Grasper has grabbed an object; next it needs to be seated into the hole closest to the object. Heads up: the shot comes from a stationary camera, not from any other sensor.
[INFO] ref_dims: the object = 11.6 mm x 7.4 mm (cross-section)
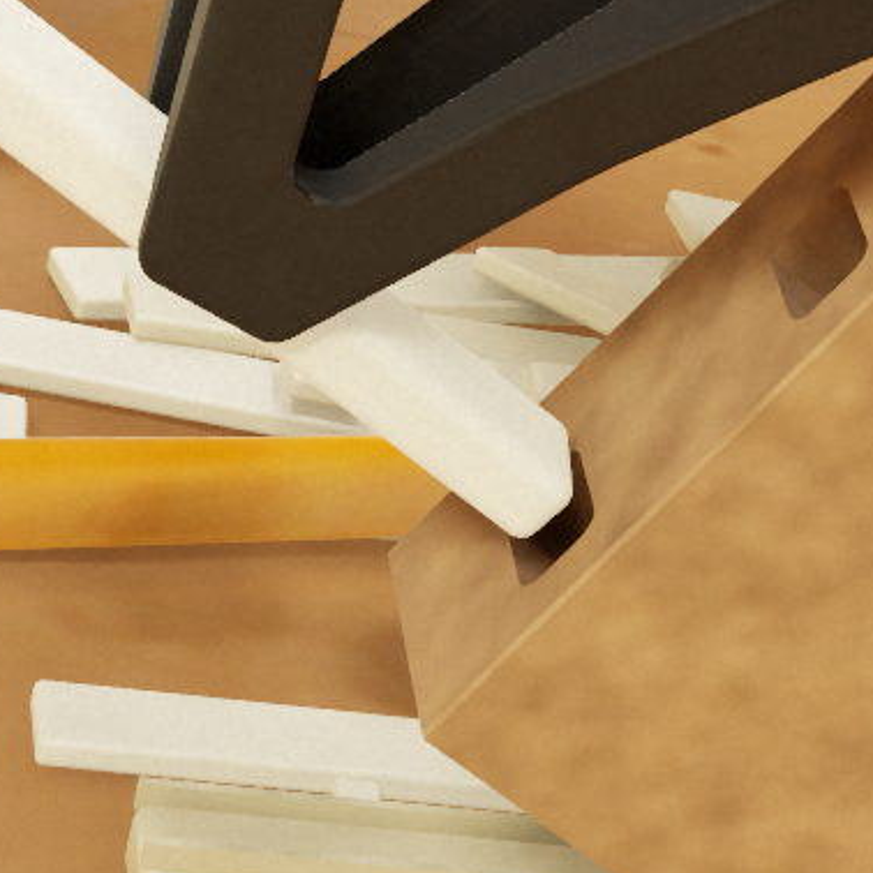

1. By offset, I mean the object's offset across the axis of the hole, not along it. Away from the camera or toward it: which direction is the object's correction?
Toward the camera.
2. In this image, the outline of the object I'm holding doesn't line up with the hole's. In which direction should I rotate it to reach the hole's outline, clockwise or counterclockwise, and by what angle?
Counterclockwise, 6°.
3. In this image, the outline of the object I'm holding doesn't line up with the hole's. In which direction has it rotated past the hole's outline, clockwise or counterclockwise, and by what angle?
Clockwise, 6°.
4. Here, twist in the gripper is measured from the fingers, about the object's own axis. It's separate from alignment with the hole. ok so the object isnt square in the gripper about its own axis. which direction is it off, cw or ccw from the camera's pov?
cw
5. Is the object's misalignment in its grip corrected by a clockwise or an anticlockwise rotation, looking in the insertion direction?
Anticlockwise
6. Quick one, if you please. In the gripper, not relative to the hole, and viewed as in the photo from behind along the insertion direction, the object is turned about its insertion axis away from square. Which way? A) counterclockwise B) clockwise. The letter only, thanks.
B
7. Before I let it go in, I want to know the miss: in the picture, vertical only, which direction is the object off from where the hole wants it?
Up
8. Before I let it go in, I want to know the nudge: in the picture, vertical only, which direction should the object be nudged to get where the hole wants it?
Down
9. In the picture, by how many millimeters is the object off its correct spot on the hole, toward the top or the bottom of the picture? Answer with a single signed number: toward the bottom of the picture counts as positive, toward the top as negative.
-2.0 mm
